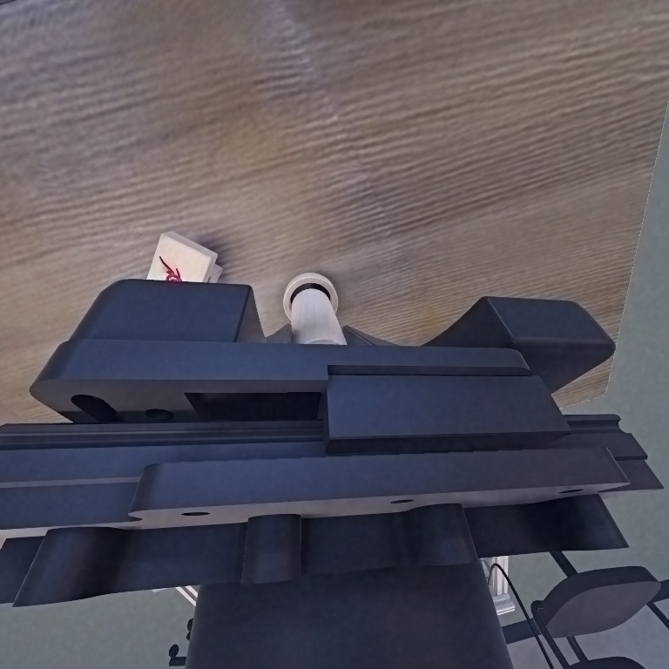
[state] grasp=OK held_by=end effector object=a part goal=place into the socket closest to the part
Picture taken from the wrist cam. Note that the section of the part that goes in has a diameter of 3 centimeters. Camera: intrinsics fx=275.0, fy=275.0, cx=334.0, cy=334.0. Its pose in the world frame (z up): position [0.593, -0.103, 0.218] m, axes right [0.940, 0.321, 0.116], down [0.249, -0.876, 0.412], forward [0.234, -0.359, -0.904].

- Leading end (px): [311, 307]
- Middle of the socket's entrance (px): [311, 304]
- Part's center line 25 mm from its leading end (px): [313, 319]
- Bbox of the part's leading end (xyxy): [291, 288, 330, 326]
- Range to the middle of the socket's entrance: 21.3 cm
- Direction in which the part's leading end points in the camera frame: [-0.13, -0.40, 0.91]
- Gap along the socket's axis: 2 mm
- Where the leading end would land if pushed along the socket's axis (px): [311, 307]
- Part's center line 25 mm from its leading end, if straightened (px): [313, 319]
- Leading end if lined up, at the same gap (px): [311, 304]
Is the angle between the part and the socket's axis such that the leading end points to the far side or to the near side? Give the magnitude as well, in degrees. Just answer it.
0.9° to the far side
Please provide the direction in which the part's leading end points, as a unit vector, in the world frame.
[0.00, -0.02, -1.00]
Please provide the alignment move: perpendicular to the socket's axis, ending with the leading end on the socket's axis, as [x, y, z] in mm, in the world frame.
[-1.0, 2.3, 0.0]
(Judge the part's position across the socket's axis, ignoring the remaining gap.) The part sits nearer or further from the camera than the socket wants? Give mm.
Further, 3 mm.
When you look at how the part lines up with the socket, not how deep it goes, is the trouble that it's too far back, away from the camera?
Yes
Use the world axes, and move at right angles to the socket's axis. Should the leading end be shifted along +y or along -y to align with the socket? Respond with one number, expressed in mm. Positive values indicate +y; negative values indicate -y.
+2
